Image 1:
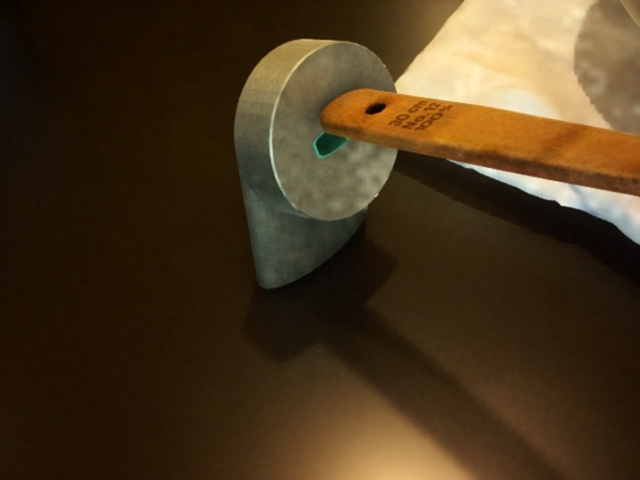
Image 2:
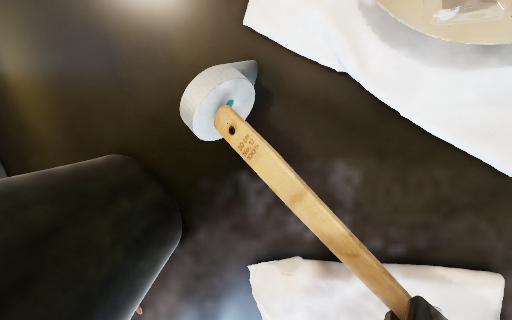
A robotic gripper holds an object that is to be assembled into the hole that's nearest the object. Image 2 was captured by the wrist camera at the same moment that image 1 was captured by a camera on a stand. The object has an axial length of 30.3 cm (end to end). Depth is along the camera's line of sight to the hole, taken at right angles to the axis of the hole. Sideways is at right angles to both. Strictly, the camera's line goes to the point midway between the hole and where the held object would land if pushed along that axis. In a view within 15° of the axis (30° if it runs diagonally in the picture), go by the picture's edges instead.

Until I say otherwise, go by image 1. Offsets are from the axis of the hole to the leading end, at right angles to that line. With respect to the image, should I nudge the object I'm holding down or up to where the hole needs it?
down

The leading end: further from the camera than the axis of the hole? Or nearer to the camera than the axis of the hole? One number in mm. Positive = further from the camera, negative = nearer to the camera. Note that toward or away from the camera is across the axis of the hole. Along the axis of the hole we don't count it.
-5.7

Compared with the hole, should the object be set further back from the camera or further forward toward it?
Further back

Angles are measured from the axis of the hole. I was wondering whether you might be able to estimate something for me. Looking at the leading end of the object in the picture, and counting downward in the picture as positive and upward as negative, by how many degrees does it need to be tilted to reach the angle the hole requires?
+1.6°

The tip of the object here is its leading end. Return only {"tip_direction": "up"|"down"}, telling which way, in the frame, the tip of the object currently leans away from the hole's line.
{"tip_direction": "up"}

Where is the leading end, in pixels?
(335, 109)

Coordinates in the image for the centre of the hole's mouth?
(340, 133)

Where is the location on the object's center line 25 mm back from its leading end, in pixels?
(389, 118)

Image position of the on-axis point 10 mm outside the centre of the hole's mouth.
(361, 136)

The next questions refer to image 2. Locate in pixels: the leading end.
(219, 113)

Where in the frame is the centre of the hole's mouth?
(226, 111)

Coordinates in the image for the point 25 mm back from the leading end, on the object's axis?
(238, 134)

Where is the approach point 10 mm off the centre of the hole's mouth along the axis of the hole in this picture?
(233, 119)

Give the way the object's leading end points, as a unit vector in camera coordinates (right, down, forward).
[-0.64, -0.67, 0.37]

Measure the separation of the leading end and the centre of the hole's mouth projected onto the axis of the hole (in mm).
2.1

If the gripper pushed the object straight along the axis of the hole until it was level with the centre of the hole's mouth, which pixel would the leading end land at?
(217, 111)

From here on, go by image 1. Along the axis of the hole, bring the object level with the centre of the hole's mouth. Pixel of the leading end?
(331, 108)
